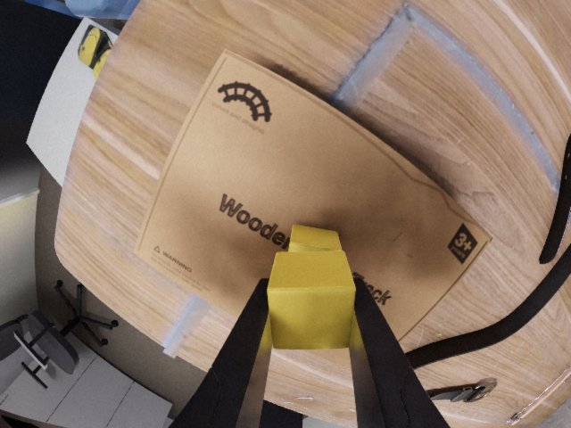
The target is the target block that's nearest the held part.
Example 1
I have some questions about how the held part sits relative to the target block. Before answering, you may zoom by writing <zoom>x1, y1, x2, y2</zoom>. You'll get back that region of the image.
<zoom>230, 160, 410, 340</zoom>
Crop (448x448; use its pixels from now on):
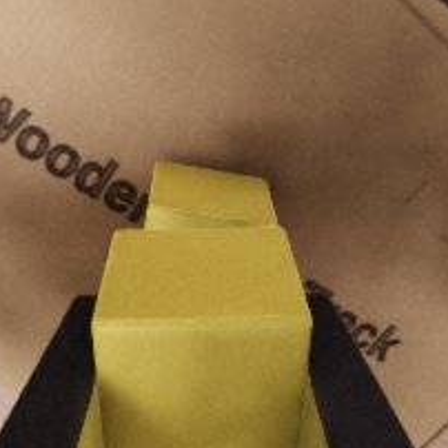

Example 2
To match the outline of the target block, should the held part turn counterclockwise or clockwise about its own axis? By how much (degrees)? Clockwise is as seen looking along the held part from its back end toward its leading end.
clockwise, 11.7 degrees

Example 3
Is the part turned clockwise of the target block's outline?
No.

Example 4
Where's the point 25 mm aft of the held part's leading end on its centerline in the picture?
(201, 404)

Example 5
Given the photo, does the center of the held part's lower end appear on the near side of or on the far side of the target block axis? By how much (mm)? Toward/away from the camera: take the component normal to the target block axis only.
near side, 9.6 mm

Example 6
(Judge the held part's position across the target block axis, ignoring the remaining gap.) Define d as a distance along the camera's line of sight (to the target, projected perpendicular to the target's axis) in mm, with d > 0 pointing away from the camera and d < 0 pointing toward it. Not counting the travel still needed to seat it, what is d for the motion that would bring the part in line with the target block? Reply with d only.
9.6

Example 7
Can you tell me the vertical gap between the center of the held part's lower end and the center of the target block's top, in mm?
24.5 mm

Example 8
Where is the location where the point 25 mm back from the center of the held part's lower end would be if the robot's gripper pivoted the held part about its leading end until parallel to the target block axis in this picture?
(199, 407)

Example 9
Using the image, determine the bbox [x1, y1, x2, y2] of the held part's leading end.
[113, 224, 284, 364]

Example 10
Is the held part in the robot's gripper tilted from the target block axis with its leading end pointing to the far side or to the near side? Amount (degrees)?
far side, 0.8 degrees

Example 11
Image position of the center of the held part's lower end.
(199, 299)

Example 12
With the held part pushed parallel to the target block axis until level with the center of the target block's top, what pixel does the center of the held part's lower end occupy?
(199, 230)

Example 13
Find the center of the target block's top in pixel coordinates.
(202, 274)

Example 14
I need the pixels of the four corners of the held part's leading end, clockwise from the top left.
(113, 227), (284, 224), (276, 362), (123, 364)
